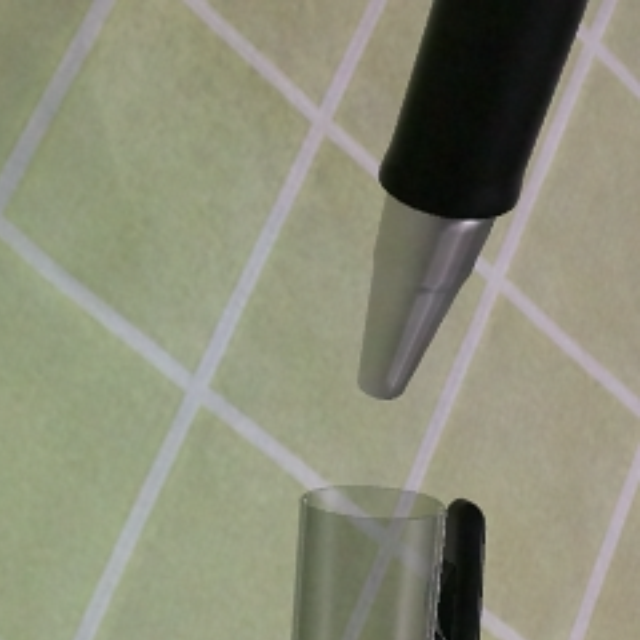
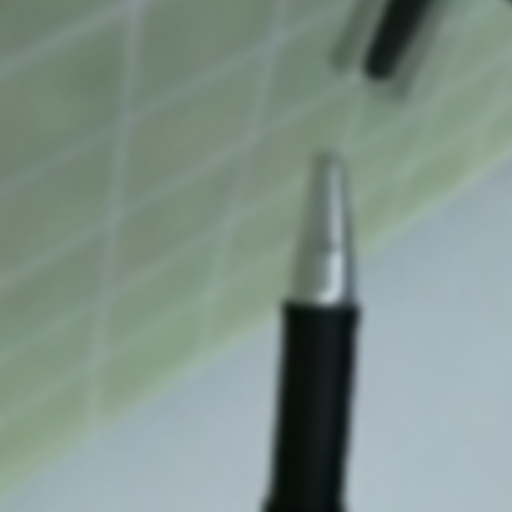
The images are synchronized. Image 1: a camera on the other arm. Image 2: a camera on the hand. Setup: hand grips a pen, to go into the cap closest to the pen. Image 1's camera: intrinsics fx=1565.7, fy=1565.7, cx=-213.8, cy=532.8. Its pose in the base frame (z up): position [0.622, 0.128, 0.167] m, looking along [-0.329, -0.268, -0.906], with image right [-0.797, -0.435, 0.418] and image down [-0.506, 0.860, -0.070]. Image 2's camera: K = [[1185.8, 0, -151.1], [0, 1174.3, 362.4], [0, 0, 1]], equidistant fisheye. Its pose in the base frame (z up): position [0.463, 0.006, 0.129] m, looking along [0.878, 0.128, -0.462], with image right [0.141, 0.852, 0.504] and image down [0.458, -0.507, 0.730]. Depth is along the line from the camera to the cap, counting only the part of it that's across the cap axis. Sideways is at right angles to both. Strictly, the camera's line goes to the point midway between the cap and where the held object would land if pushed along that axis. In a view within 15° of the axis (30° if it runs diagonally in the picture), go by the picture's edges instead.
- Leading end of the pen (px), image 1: [379, 388]
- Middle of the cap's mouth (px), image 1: [371, 501]
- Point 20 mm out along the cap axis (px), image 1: [395, 214]
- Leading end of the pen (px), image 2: [327, 152]
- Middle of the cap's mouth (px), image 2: [364, 85]
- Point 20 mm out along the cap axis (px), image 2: [279, 257]
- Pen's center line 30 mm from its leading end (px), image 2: [311, 442]
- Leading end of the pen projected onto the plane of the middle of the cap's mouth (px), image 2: [361, 83]
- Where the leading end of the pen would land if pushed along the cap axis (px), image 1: [370, 500]
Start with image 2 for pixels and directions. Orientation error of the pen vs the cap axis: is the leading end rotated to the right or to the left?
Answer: Left
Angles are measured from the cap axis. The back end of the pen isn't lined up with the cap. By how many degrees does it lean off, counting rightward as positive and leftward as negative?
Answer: +25°
